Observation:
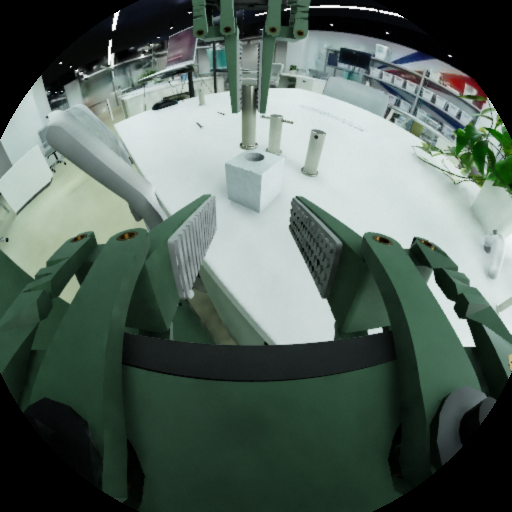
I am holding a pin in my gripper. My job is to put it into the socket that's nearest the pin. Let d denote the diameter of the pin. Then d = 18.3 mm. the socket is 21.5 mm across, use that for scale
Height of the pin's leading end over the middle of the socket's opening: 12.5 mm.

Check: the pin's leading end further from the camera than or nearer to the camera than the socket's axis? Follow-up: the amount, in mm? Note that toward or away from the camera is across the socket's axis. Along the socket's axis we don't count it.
Can't tell exactly from this view: probably between 6.0 mm nearer and 5.0 mm further. A closer look or another angle would help.
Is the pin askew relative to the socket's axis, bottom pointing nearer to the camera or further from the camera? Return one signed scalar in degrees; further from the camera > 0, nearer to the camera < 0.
-3
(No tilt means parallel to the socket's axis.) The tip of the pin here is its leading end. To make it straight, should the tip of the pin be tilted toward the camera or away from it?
The tip should be tilted 3° away from the camera.
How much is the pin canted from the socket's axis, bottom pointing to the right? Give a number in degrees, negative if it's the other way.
0
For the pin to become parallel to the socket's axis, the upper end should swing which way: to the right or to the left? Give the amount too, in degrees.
0°
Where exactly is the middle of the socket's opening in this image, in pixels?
(254,156)
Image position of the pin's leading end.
(248,147)
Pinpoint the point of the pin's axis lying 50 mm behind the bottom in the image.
(249,99)
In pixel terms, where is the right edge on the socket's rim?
(264,157)
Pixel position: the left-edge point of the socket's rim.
(243,156)
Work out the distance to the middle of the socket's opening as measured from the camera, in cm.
21.1 cm
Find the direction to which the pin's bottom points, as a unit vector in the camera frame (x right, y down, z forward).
[-0.02, 0.61, 0.80]
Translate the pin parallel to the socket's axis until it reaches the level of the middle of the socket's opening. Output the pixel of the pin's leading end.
(248,157)
